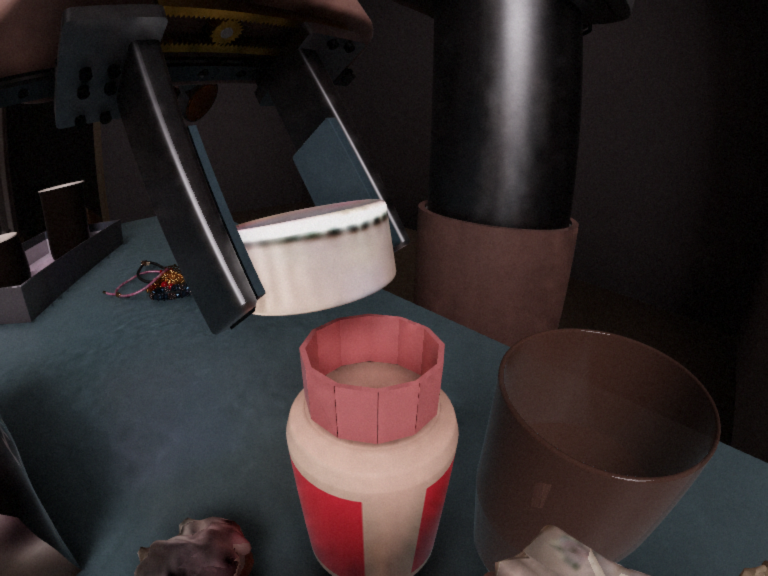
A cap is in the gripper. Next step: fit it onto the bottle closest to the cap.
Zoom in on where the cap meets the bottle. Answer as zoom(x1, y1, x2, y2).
zoom(180, 120, 530, 470)
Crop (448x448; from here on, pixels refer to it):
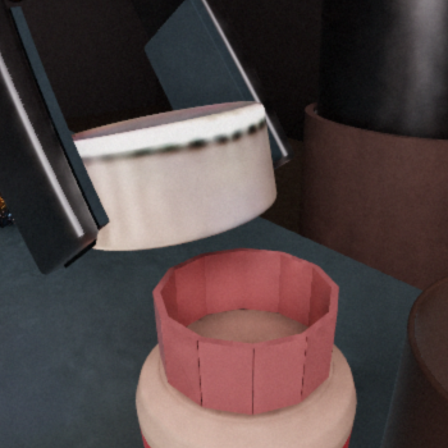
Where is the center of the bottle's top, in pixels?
(246, 290)
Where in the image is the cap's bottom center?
(174, 213)
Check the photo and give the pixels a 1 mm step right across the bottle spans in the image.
5.3
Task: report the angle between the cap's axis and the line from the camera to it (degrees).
75.3°
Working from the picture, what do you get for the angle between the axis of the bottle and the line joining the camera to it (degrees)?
58.3°
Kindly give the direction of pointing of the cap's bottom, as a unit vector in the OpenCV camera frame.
[0.15, 0.95, 0.29]
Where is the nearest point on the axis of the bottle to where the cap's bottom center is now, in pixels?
(247, 236)
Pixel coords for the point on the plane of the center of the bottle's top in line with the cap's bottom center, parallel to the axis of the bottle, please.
(177, 263)
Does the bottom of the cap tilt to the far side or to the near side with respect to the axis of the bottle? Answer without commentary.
near side
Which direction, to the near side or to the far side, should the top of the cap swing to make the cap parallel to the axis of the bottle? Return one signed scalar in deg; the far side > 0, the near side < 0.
-6.8
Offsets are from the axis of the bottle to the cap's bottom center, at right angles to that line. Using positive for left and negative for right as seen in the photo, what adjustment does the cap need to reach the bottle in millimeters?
-13.4 mm
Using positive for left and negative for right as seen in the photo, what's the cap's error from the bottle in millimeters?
+13.4 mm
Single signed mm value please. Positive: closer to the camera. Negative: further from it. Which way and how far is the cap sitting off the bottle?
-11.2
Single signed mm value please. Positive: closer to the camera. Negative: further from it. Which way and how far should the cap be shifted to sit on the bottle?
11.2
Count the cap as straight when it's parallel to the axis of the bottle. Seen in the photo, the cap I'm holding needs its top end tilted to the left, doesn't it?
No
